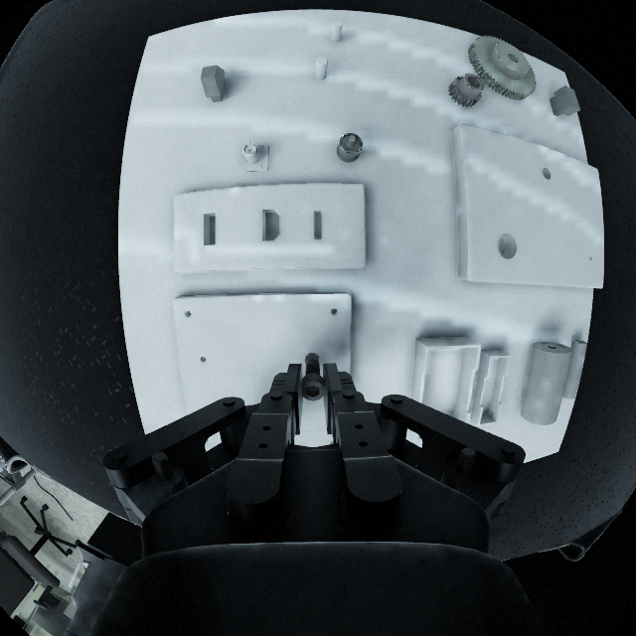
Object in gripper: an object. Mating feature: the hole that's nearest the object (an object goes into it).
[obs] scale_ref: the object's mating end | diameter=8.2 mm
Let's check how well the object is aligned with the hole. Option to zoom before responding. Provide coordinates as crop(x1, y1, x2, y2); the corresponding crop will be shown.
crop(270, 340, 370, 440)
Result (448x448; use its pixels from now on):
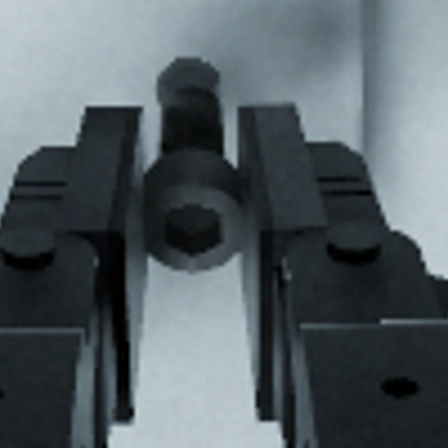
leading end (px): [191, 111]
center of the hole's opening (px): [189, 89]
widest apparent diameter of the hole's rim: 66 px
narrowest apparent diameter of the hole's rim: 62 px
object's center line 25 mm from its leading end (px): [192, 214]
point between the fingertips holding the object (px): [192, 204]
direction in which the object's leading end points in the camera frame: [-0.02, -0.34, 0.94]
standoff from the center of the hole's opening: 3.3 mm
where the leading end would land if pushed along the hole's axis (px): [191, 103]
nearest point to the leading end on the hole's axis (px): [189, 97]
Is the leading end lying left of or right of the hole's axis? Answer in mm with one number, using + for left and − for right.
-0.3
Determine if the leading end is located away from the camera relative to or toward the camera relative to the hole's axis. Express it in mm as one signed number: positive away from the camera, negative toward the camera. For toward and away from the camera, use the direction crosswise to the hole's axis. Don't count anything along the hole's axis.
2.0
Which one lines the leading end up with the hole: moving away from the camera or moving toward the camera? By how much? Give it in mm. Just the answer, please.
toward, 2.0 mm
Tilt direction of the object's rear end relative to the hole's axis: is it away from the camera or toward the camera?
away
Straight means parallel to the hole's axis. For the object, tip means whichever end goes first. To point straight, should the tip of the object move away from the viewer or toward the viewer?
away
